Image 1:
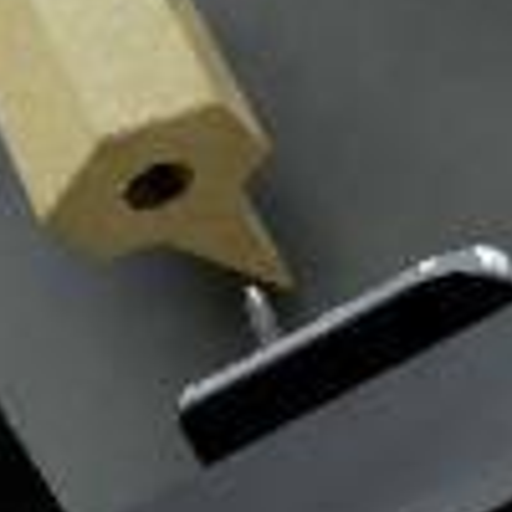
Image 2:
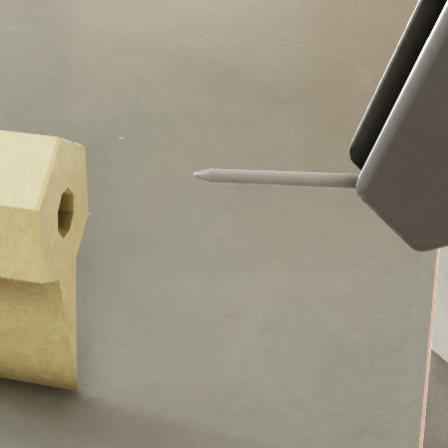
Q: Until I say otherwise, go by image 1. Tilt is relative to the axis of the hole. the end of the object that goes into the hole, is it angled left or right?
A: right

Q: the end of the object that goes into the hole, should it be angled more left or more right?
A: left

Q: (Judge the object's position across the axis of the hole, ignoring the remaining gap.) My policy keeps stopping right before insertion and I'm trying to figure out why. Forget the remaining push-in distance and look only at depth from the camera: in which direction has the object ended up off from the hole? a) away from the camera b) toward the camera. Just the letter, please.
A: b

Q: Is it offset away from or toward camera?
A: Toward

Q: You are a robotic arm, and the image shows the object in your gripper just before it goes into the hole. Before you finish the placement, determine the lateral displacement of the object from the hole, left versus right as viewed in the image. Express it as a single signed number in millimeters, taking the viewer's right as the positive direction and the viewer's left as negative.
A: +3.7 mm

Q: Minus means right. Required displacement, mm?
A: 3.7 mm

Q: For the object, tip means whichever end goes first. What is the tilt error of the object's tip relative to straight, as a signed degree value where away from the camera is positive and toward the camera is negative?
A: +5.4°

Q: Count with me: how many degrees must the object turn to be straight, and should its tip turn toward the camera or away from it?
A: 5.4 degrees, toward the camera.

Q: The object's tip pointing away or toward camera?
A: away
